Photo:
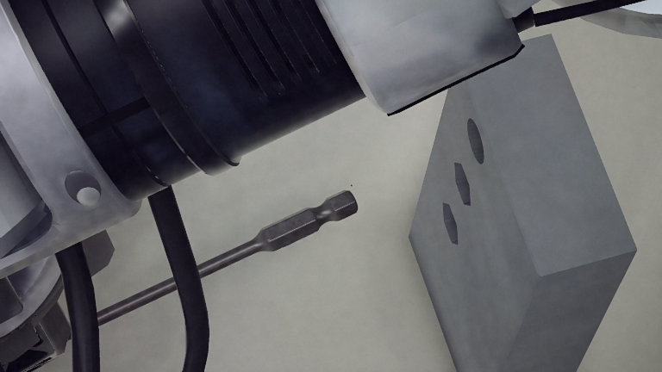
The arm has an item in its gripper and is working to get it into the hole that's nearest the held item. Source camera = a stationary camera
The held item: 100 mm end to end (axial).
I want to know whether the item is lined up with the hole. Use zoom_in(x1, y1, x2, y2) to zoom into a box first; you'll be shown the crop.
zoom_in(200, 50, 490, 340)
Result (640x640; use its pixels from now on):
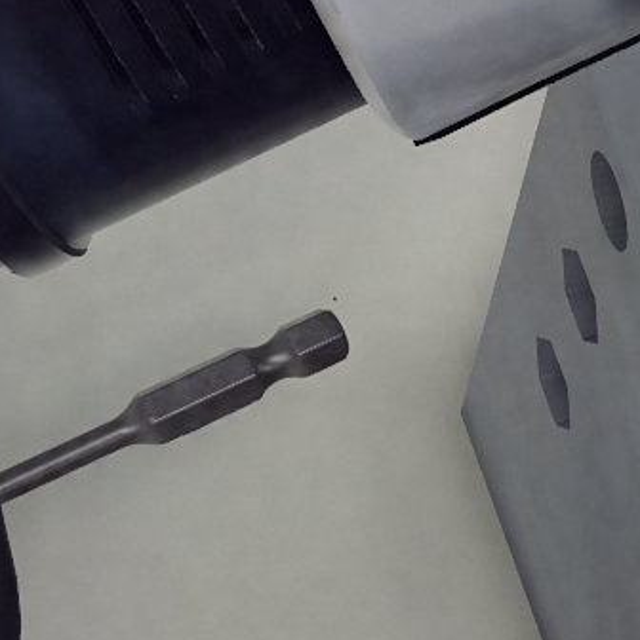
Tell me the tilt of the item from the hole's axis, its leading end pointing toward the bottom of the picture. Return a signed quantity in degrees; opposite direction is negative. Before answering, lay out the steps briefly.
Leading end at [339, 330]
30 mm back along its center line: [111, 437]
If it were straight, that would be at [95, 395]
The difference has a component of 44.6 px toward the bottom of the picture
At about 8.56 px/mm, that's 44.6 / 8.56 = 5.2 mm
Its rear end leans asin(5.2 / 30) = 10° that way, so its leading end points toward the top of the picture
So: -10
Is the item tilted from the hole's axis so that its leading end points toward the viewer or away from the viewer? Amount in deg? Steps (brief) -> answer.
If it were straight, the item would be seen about 79° from end-on
It's seen about 78° from end-on
Its rear end leans 79 - 78 = 1° toward the viewer, so its leading end points away from the viewer
So: away, 1°
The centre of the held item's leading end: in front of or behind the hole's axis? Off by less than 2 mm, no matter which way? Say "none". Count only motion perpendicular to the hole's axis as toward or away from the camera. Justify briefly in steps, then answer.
Leading end at [339, 330], hole at [580, 295]
Gap along the axis ≈ 30.2 mm
Pushed straight in, it lands at [580, 266]
Its miss has a component of 7.5 px toward the viewer
Scale that way ≈ 2.05 px/mm
Offset = 7.5 / 2.05 = 3.7 mm
So: in front
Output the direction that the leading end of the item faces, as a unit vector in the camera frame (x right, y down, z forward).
[0.89, -0.41, 0.21]
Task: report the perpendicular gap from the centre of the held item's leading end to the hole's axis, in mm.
5.0 mm
